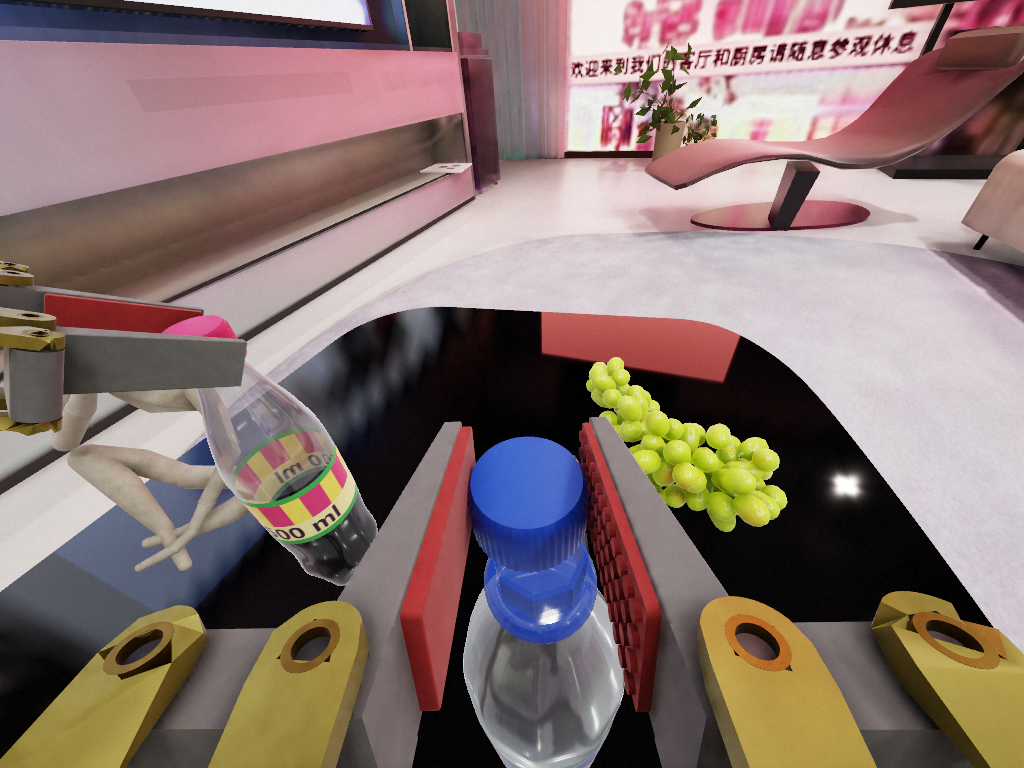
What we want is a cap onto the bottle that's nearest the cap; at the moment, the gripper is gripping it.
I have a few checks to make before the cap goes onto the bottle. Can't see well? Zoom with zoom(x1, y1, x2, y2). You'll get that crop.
zoom(400, 420, 670, 690)
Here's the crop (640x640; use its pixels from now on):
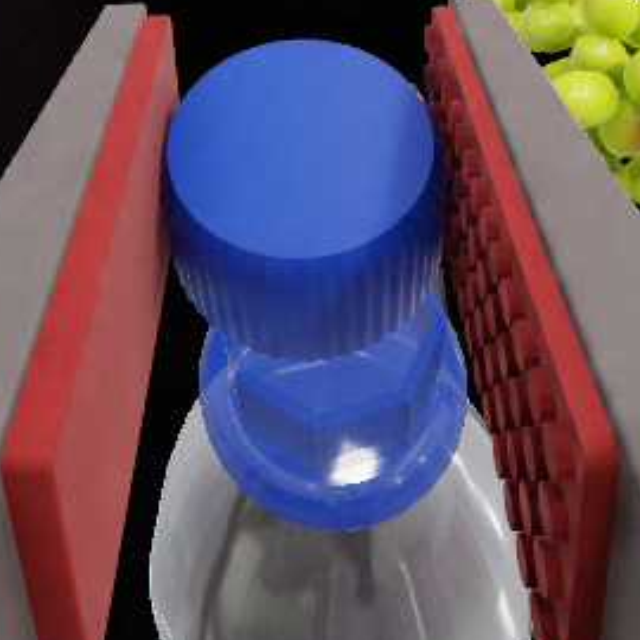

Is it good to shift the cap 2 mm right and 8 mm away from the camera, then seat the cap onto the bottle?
No. That move goes the wrong way. Move the cap 2 mm right and 8 mm toward the camera. Then slide it straight on.

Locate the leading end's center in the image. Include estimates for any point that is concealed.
(306, 225)

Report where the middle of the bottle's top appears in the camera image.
(328, 305)

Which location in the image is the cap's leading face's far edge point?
(301, 118)

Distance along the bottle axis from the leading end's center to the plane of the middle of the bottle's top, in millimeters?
3 mm

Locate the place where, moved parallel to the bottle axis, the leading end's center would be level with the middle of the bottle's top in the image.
(307, 240)

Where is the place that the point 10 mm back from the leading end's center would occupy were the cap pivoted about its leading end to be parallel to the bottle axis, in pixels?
(302, 173)
